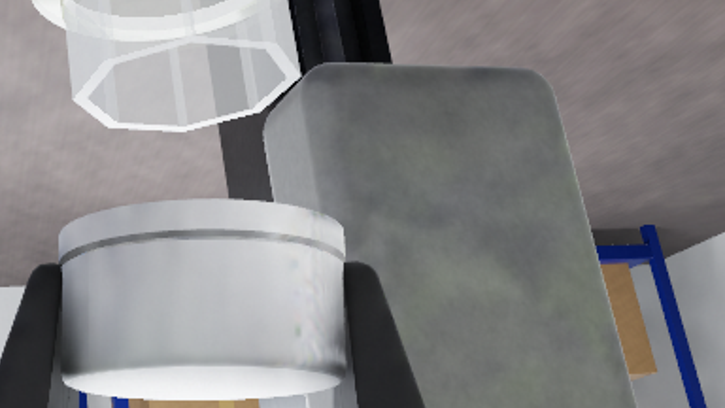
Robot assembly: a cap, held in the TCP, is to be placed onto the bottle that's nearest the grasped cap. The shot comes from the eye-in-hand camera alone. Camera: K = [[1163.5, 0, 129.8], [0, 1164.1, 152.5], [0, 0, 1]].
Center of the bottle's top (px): (186, 87)
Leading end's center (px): (200, 238)
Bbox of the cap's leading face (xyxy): [59, 199, 343, 268]
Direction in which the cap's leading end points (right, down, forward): [0.00, -0.95, 0.31]
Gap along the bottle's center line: 14.7 mm
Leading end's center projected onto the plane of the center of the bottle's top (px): (183, 115)
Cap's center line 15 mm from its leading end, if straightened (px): (219, 374)
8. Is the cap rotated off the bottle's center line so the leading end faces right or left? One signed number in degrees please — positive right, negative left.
6
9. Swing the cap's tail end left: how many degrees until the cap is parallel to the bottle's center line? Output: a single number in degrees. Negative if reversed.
-6
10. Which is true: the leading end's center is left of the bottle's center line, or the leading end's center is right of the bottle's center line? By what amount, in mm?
Left, 0.7 mm
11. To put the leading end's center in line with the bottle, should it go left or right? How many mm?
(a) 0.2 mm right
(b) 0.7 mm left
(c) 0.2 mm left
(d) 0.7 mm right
d
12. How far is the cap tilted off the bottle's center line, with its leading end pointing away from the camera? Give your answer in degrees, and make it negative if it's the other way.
-2
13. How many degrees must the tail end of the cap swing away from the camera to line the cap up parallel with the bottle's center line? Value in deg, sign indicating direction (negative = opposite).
-2
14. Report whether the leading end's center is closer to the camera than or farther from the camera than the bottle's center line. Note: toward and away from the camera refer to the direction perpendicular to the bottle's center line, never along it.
Farther
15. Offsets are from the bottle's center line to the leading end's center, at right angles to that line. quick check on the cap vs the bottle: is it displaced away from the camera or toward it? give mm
away from the camera, 7.5 mm
